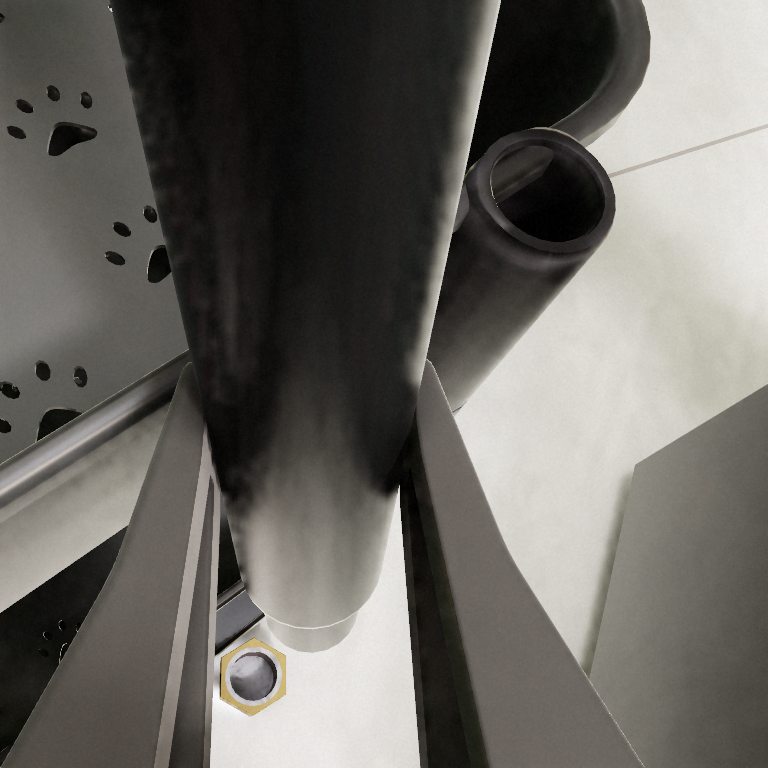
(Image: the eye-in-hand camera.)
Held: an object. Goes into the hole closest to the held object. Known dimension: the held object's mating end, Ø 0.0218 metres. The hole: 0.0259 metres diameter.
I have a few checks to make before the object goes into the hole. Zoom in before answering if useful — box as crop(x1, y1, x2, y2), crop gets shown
crop(110, 400, 440, 730)
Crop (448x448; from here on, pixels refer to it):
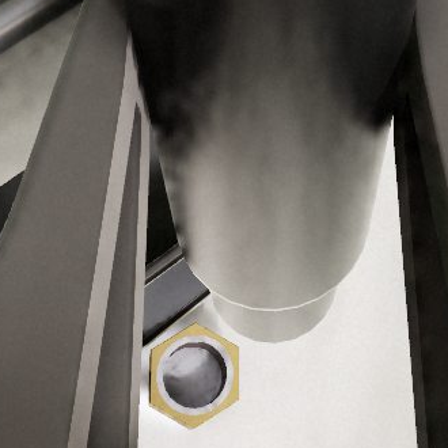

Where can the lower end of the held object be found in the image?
(273, 280)

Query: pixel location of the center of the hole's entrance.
(195, 374)

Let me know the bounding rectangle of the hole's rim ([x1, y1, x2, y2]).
[162, 342, 226, 408]

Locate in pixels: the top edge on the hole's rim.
(196, 341)

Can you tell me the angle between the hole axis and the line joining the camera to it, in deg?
4°

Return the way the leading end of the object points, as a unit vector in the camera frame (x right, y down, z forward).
[-0.07, 0.50, 0.86]

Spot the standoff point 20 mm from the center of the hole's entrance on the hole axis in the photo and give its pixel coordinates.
(197, 371)

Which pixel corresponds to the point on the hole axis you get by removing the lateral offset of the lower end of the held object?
(284, 281)

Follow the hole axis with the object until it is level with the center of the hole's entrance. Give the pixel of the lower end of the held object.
(190, 374)

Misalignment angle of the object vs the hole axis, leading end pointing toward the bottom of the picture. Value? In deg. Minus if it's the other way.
9

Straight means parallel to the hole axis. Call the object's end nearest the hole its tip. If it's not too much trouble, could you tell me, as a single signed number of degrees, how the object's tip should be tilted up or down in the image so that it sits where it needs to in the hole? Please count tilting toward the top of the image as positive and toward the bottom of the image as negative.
+9°

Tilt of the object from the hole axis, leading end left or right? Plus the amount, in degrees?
right, 7°
